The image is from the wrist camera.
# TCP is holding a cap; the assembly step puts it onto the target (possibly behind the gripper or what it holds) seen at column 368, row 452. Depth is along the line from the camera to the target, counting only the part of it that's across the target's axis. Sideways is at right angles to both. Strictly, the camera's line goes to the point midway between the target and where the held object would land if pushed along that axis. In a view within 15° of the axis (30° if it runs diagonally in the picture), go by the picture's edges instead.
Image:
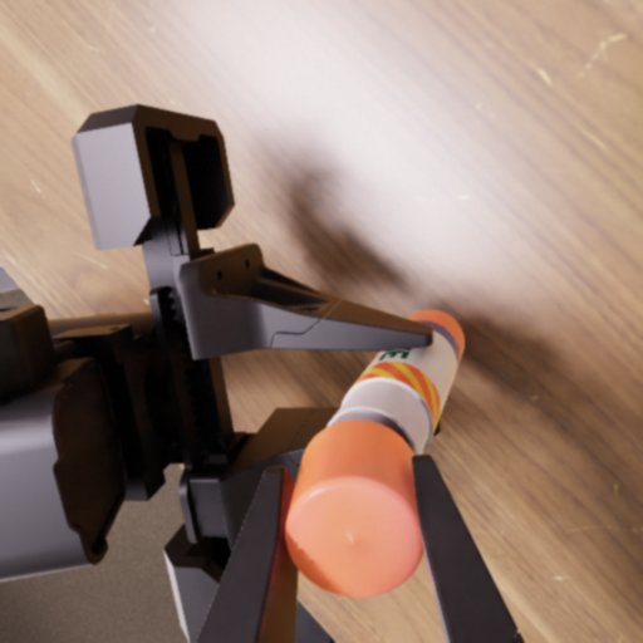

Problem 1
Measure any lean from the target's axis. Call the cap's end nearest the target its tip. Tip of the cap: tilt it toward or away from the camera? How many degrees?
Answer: Toward, 7°
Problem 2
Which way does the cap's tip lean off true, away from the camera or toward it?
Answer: Away
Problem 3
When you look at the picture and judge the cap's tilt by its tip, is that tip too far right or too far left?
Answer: The tip is too far left.
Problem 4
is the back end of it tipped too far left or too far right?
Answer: right
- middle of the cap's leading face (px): [358, 472]
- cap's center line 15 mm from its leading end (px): [356, 511]
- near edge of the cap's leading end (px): [383, 424]
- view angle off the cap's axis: 31°
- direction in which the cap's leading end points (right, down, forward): [0.10, -0.26, 0.96]
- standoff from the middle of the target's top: 9.7 mm
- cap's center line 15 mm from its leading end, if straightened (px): [338, 509]
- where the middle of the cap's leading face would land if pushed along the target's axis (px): [369, 453]
